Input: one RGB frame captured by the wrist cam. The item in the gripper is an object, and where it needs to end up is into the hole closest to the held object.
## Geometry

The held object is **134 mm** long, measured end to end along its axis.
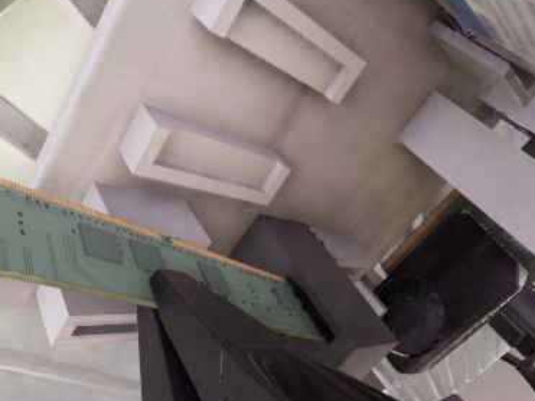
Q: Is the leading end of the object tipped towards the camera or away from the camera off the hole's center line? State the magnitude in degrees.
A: away, 3°

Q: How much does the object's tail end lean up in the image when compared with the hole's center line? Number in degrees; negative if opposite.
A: +10

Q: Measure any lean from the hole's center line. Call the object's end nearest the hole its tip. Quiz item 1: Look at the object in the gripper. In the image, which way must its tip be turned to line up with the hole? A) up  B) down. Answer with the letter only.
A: A
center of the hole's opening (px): x=307, y=308
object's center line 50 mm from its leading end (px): x=208, y=280
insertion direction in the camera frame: [0.61, 0.11, 0.78]
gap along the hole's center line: 2.2 mm
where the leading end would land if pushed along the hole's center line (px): x=307, y=308
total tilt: 11°
